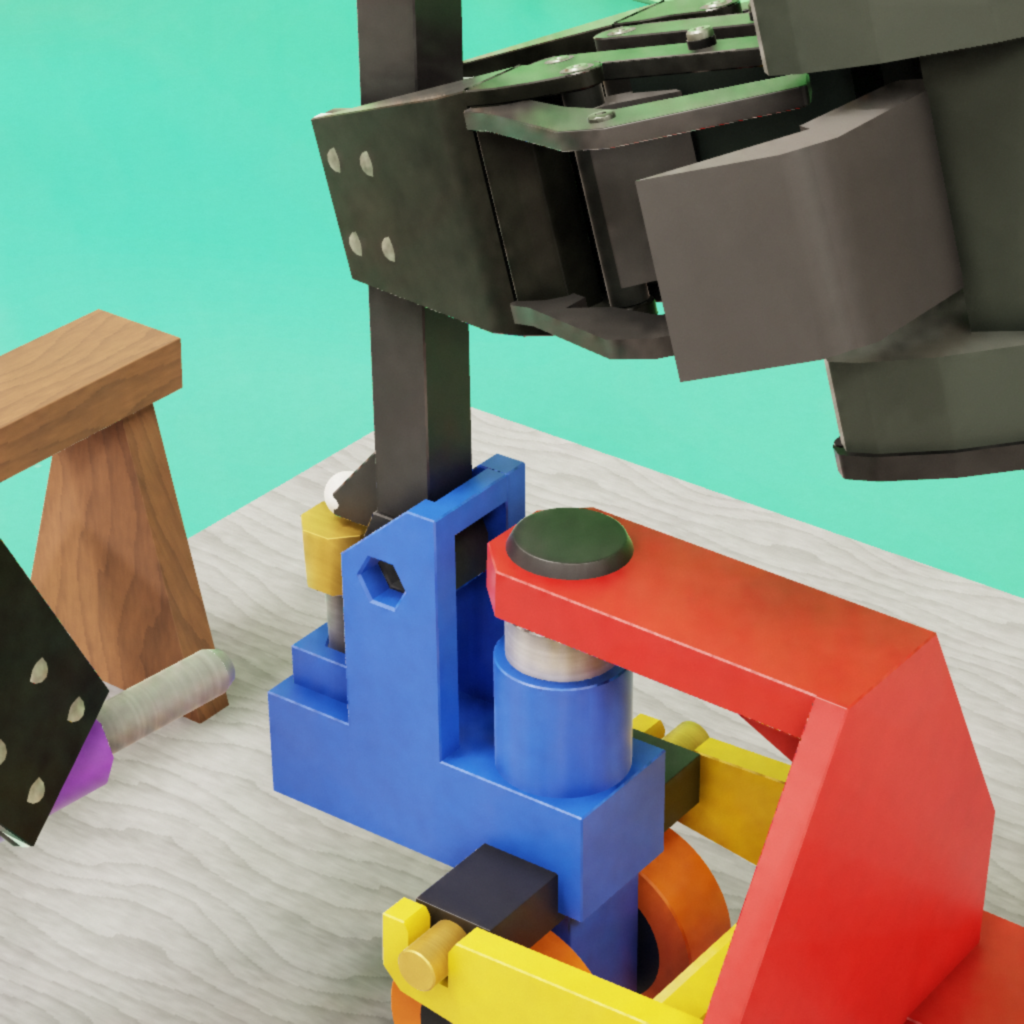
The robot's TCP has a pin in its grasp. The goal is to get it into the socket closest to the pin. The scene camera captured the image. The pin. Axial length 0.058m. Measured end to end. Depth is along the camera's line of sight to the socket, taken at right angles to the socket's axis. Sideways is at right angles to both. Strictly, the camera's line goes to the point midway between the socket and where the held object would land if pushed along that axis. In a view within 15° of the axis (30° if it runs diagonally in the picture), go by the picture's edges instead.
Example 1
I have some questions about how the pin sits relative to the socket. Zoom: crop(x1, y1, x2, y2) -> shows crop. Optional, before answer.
crop(40, 320, 500, 780)
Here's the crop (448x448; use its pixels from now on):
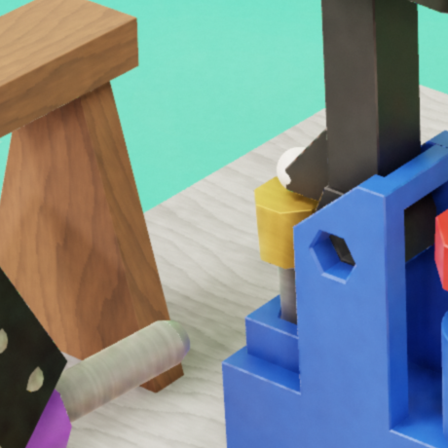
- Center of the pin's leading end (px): (177,337)
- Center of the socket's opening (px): (332,256)
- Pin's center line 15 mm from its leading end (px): (111,372)
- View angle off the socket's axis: 49°
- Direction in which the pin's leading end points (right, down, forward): [0.65, -0.35, 0.67]
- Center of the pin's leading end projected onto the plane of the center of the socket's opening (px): (317,244)

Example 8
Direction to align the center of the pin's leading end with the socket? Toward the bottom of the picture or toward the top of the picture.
Down

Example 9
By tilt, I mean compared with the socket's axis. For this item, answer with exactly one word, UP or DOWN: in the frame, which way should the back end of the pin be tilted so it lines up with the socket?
DOWN

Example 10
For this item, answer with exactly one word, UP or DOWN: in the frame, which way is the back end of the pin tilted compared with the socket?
UP

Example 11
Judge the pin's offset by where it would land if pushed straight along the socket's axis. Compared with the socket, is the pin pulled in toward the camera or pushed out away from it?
Pushed out

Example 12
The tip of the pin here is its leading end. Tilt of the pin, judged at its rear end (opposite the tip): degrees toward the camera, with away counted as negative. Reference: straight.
-2°

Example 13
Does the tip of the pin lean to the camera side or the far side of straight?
It leans to the camera side, by 2°.
